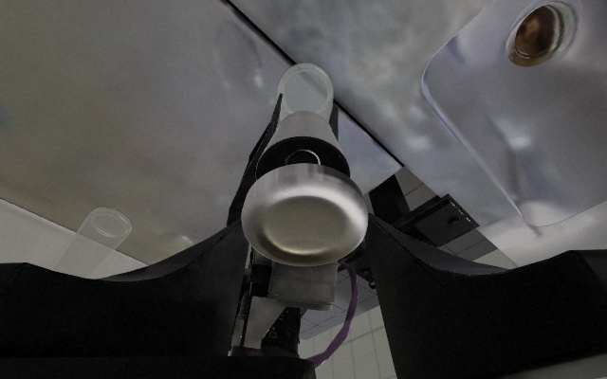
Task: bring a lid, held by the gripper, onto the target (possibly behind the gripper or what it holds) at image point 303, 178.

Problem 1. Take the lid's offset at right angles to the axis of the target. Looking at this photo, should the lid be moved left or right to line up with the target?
It should be moved left.
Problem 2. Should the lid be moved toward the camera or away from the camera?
away from the camera
